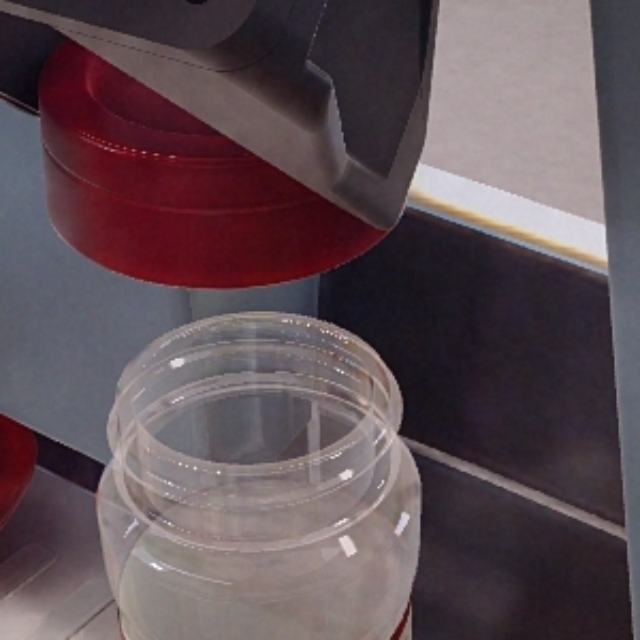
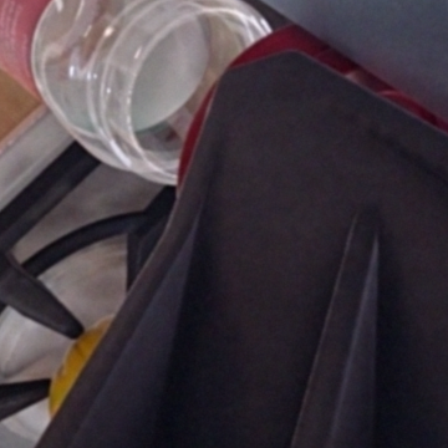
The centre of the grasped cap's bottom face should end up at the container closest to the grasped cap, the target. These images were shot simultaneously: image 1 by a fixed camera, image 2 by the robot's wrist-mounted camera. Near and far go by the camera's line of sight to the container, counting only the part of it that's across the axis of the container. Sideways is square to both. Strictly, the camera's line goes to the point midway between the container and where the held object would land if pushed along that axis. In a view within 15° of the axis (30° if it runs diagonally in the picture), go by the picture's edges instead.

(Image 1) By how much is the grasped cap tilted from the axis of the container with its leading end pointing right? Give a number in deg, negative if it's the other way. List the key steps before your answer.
Leading end at (227, 191)
10 mm back along its center line: (224, 120)
If it were straight, that would be at (223, 120)
The difference has a component of 1.0 px right
At about 8.28 px/mm, that's 1.0 / 8.28 = 0.1 mm
Its rear end leans asin(0.1 / 10) = 1° that way, so its leading end points left
Final answer: -1

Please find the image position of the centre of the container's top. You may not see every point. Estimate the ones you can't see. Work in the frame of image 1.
(252, 387)

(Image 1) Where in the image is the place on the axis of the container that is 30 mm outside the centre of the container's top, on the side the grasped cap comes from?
(242, 192)

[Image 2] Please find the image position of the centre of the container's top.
(207, 98)

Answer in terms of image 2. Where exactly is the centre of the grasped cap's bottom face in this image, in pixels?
(295, 154)

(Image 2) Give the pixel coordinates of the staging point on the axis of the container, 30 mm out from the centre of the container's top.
(303, 154)

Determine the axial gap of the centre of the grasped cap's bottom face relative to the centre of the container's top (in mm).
30.1

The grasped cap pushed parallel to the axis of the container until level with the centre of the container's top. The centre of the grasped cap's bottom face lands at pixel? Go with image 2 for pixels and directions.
(199, 98)

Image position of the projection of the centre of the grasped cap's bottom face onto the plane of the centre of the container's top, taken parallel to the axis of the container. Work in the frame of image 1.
(239, 387)
